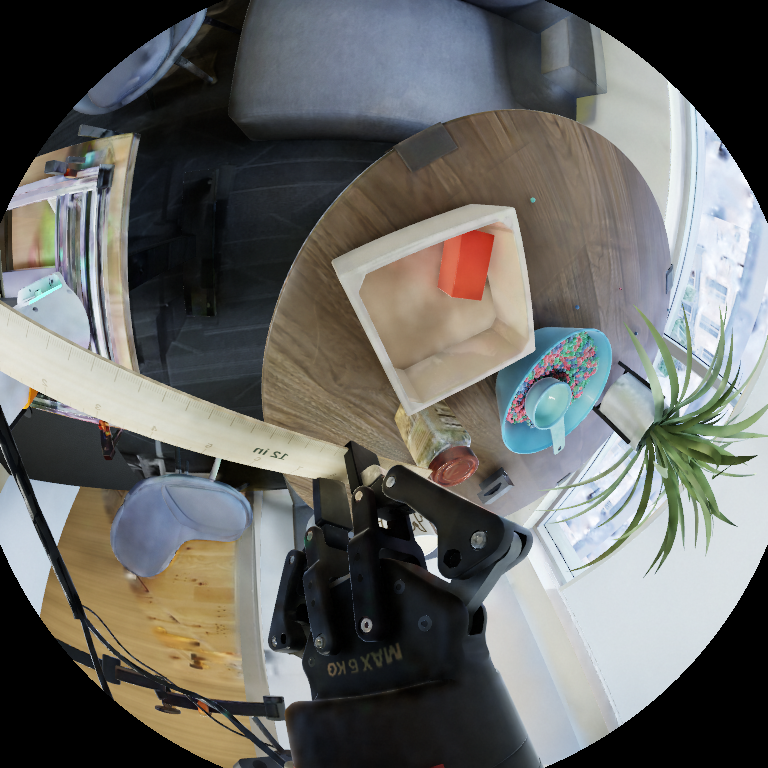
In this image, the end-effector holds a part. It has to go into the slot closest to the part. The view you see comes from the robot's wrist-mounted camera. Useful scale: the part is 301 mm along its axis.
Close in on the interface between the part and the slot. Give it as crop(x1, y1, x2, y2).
crop(380, 410, 560, 590)
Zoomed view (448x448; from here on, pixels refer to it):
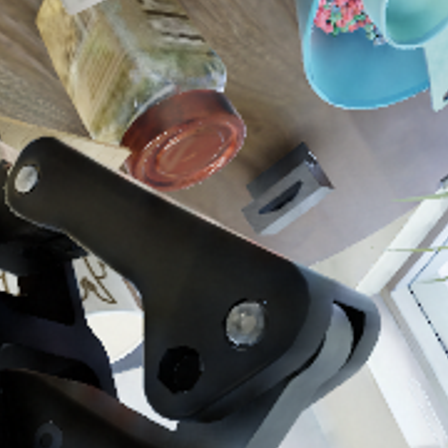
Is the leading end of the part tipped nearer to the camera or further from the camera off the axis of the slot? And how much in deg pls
Unclear from this view: somewhere between 7° nearer and 40° further. I'd look again from closer, or from another side.
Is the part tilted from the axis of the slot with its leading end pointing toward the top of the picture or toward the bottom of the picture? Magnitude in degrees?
Hard to tell from this view: somewhere between 18° up and 29° down. I'd look again from closer, or from another side.
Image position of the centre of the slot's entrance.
[281, 200]
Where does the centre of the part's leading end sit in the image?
[97, 178]
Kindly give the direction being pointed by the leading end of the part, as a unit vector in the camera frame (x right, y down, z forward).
[0.59, 0.35, 0.73]
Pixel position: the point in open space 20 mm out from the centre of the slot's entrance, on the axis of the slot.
[273, 199]
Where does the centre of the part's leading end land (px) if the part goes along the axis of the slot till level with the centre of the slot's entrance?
[284, 200]
